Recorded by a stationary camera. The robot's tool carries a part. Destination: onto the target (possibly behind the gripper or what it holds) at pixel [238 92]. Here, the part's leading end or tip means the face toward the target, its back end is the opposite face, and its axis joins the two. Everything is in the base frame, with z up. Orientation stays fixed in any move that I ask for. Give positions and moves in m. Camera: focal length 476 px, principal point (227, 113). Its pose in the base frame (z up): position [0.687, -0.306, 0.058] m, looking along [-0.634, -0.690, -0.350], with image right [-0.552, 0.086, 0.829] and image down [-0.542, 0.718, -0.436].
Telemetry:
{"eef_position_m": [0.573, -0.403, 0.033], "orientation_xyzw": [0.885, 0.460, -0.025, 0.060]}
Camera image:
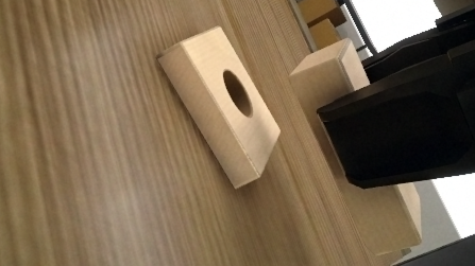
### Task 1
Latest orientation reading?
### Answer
[0.885, 0.460, -0.025, 0.060]
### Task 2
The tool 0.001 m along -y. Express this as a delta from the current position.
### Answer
[0.000, -0.001, 0.000]
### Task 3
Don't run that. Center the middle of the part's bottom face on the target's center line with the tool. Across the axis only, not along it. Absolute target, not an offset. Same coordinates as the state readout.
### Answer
[0.596, -0.424, 0.033]
